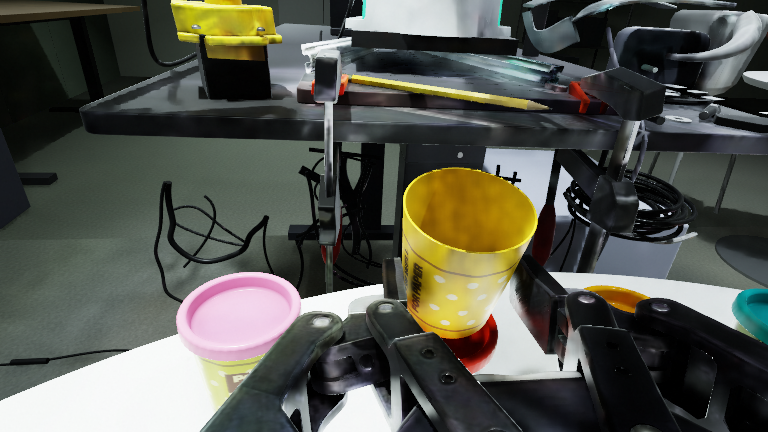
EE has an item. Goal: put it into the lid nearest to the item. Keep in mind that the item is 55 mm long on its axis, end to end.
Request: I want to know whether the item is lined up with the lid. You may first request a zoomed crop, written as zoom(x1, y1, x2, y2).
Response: zoom(290, 120, 590, 420)
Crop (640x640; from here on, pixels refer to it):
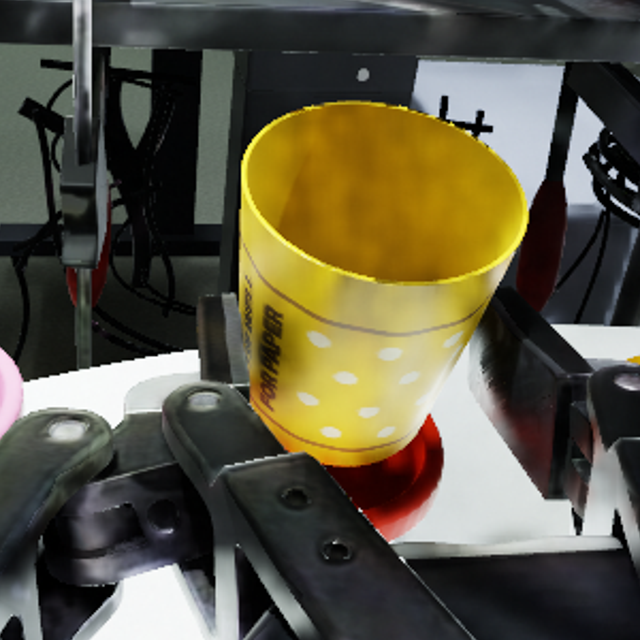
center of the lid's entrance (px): (315, 426)
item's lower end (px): (331, 390)
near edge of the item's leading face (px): (318, 467)
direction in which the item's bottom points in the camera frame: [-0.06, 0.75, 0.66]
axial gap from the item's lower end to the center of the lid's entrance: 4.5 mm
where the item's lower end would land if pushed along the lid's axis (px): (329, 407)
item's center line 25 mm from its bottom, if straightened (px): (348, 286)

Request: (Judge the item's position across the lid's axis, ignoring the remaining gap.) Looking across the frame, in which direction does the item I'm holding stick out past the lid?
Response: To the right.

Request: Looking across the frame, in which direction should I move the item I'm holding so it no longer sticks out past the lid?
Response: To the left.

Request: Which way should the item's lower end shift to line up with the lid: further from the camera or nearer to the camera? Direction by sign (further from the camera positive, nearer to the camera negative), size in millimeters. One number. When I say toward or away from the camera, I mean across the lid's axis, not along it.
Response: -6.6

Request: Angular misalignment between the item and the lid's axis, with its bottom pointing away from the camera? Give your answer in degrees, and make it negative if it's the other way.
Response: 13

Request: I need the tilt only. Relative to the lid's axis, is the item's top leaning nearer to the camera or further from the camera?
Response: nearer

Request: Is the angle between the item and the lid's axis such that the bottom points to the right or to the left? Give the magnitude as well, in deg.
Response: 3 deg left

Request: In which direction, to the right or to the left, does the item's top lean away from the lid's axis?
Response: right
